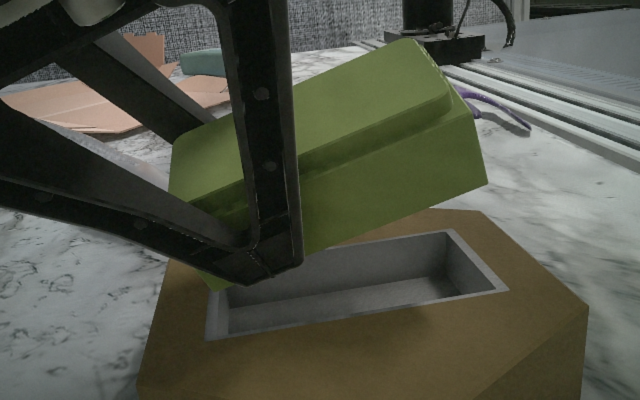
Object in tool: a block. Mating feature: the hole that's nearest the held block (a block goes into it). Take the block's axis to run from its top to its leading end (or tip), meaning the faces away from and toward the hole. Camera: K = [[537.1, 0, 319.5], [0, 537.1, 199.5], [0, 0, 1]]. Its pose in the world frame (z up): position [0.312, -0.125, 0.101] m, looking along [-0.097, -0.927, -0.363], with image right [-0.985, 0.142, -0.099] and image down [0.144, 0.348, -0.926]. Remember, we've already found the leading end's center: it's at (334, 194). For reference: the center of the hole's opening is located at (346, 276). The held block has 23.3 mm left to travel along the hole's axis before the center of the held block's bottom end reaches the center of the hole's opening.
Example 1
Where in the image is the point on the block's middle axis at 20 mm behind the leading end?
(301, 129)
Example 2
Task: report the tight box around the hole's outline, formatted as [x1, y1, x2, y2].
[216, 231, 497, 336]
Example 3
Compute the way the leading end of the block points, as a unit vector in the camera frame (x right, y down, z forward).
[0.36, 0.69, 0.63]
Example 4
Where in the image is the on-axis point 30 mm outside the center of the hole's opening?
(336, 164)
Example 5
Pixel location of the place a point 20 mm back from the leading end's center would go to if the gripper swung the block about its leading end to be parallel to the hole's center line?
(325, 110)
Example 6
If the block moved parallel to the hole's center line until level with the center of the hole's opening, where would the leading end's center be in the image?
(342, 281)
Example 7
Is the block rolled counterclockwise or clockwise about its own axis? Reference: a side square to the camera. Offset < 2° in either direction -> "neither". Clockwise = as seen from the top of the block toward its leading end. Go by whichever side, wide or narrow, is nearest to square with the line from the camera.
clockwise
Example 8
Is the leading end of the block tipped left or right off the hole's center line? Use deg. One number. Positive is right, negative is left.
16
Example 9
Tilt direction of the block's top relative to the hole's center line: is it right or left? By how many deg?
left, 16°
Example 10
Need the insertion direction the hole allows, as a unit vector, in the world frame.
[0.00, 0.00, -1.00]
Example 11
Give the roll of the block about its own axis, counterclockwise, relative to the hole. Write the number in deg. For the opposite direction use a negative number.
-4
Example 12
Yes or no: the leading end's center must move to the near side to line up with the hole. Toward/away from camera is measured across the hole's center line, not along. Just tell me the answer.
no
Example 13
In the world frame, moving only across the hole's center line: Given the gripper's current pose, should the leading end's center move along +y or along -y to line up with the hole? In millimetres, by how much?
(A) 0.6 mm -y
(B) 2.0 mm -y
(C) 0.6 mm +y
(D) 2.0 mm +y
B
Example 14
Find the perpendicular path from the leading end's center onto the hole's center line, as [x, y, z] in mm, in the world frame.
[-1.4, -2.0, 0.0]
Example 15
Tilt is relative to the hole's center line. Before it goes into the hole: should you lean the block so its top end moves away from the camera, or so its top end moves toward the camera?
away
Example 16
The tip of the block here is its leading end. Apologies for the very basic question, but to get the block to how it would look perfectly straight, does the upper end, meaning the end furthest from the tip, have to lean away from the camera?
Yes
